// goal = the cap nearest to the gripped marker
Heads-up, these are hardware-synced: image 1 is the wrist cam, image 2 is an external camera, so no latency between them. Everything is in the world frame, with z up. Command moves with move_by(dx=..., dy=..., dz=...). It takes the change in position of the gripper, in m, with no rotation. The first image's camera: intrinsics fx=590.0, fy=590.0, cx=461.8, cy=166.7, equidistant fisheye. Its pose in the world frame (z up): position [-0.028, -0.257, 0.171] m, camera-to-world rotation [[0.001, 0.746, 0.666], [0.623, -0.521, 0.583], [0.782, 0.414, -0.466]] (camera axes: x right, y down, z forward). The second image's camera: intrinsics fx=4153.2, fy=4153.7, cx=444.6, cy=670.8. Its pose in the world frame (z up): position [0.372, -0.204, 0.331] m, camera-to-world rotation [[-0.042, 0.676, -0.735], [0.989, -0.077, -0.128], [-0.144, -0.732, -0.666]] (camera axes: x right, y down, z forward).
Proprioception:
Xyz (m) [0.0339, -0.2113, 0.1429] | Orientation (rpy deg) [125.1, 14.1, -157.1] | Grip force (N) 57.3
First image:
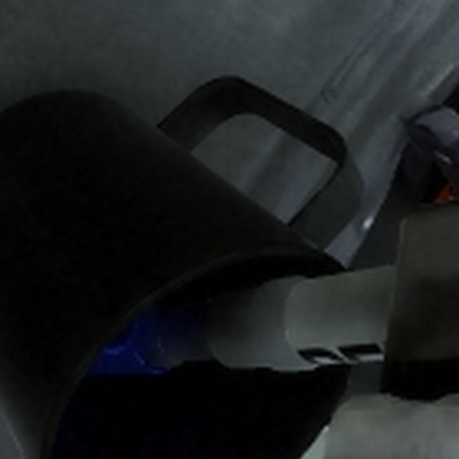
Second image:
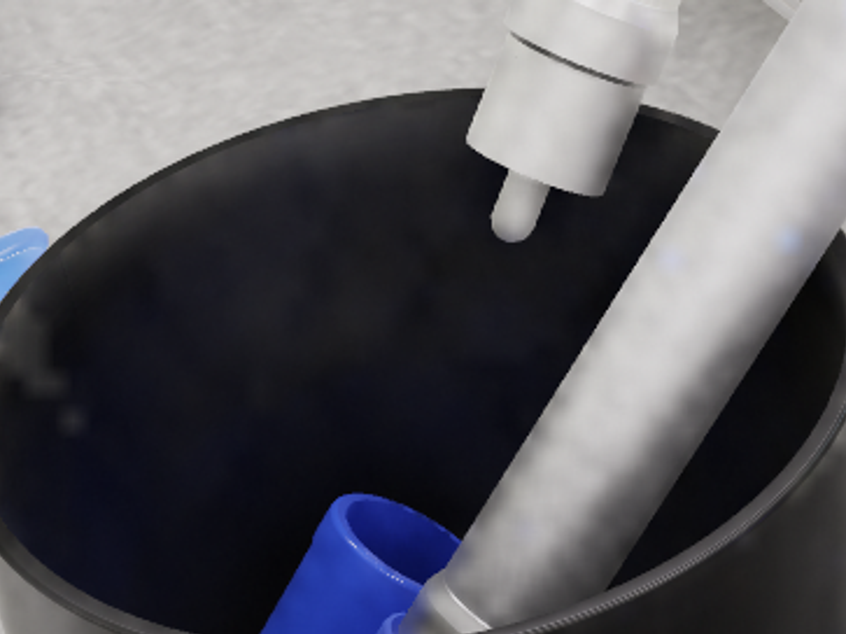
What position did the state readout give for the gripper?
[0.0339, -0.2113, 0.1429]

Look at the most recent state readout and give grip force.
57.3 N
